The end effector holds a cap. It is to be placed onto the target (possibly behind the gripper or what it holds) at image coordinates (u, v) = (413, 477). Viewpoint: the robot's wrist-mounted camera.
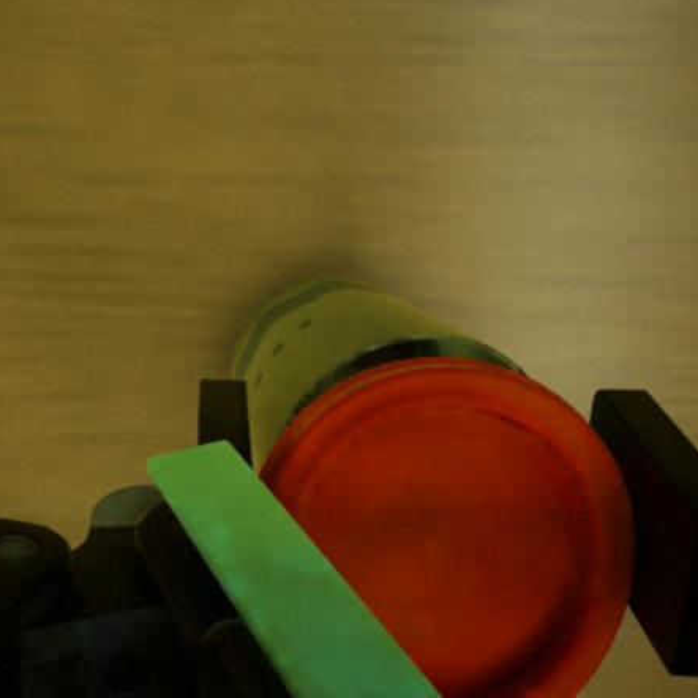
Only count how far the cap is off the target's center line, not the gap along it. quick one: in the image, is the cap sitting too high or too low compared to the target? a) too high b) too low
b

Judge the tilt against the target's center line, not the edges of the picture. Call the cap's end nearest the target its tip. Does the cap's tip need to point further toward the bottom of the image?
No

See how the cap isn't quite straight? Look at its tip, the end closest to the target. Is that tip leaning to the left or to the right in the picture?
Right

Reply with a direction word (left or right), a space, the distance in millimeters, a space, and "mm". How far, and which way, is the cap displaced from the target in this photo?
left 3.1 mm
